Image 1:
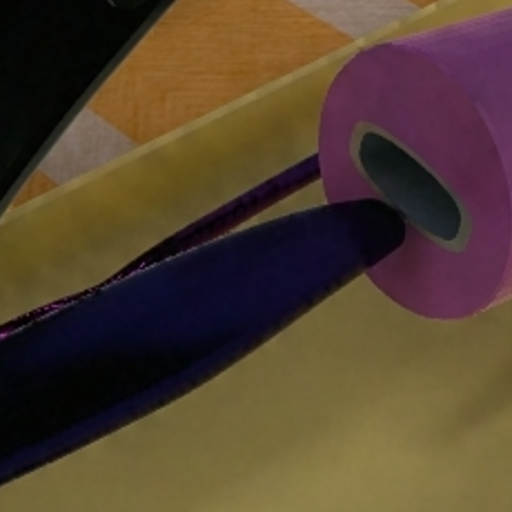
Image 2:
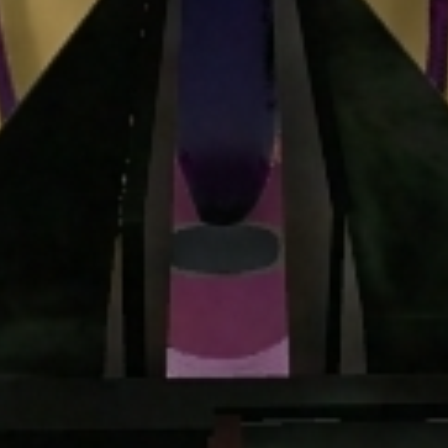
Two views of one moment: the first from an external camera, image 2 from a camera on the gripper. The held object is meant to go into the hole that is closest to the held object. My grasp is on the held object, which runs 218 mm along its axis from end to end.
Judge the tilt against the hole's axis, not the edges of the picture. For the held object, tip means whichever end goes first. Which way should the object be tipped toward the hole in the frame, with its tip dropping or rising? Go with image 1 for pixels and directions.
dropping
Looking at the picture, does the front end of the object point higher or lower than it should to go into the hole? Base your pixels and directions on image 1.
higher
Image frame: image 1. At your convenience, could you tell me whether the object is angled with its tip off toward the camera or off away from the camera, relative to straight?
Toward
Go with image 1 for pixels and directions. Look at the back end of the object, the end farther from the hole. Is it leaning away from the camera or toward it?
Away
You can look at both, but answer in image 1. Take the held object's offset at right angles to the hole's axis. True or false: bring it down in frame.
False
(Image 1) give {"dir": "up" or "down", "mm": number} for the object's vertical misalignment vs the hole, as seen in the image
{"dir": "down", "mm": 3.1}
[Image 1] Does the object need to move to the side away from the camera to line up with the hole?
No
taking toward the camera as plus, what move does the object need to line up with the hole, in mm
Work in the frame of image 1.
+3.6 mm
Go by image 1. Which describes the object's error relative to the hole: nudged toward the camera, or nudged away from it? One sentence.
It's nudged away from the camera.
